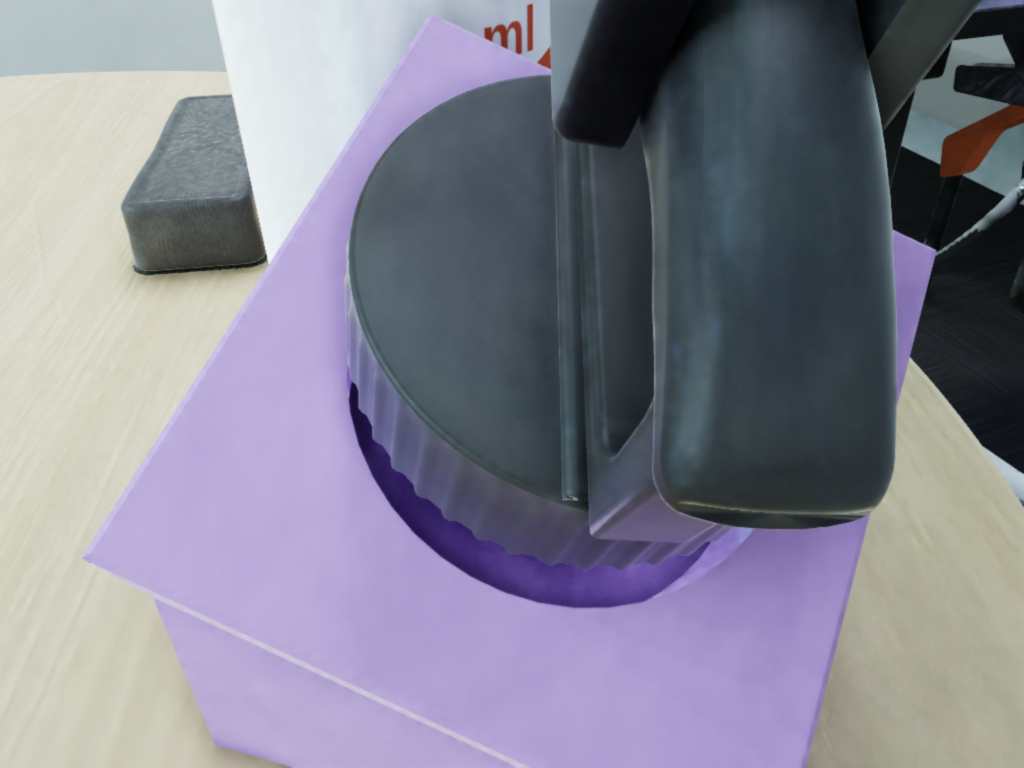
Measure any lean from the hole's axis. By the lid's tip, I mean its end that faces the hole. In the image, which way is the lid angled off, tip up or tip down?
Tip down
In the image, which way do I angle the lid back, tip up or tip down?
Tip up
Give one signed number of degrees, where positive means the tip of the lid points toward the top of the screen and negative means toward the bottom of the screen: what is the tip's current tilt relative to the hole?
-7.6
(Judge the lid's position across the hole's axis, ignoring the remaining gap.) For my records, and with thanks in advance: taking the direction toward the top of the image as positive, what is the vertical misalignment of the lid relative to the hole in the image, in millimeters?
+2 mm
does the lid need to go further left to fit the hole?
no
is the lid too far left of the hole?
yes
